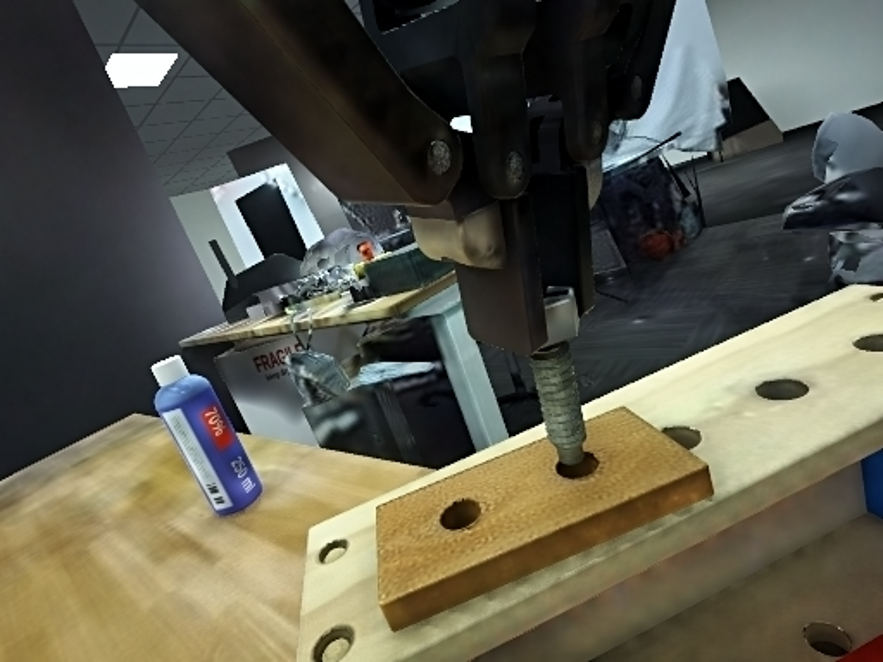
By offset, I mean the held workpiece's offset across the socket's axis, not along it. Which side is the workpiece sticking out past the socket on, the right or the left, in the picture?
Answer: left
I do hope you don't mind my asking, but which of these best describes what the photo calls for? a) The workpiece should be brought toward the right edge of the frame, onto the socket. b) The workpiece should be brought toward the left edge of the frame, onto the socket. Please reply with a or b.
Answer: a
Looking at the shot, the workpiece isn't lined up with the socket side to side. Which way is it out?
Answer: Left
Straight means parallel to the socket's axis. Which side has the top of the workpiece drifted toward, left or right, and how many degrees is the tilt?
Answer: Right, 4°
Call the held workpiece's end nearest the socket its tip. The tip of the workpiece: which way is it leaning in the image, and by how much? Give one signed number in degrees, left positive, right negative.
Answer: 4°
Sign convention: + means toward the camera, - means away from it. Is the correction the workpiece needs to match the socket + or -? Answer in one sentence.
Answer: The correction is +.
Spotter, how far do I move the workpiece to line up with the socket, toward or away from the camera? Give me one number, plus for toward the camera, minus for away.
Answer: +1.7 mm
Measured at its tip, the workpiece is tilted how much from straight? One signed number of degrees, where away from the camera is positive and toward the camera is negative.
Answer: +5°
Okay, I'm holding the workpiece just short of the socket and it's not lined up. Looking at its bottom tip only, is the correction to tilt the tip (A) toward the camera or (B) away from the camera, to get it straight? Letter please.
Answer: A
